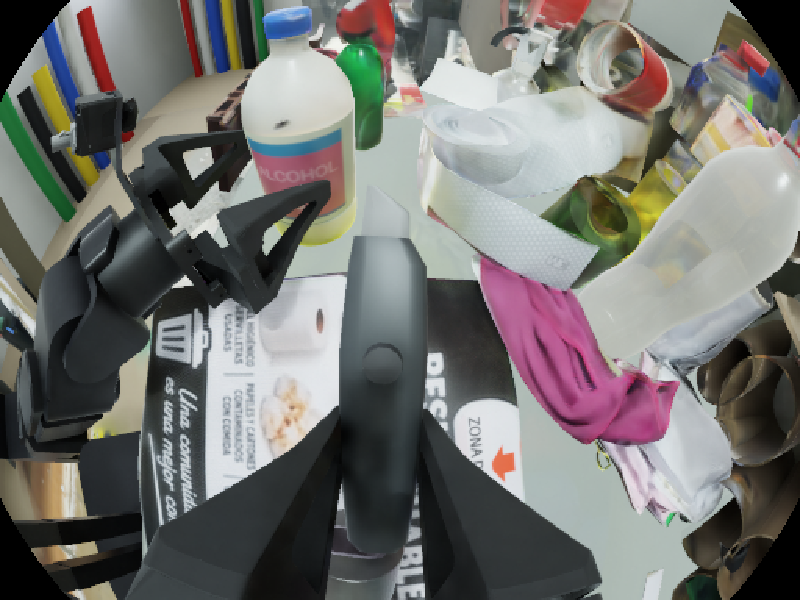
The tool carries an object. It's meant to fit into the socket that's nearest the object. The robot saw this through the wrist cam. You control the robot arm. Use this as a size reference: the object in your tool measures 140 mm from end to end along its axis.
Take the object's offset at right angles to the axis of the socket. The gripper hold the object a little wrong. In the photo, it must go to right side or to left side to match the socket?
Left side
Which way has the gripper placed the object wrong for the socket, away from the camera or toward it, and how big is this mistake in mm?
Toward the camera, 6 mm.
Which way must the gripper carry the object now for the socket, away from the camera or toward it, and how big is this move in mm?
Away from the camera, 6 mm.
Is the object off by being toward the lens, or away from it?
Toward the lens, 6 mm.
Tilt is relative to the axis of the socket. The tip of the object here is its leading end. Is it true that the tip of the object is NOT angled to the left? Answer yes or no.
yes
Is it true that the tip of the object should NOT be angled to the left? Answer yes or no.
no
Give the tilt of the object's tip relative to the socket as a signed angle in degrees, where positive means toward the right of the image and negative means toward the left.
+5°
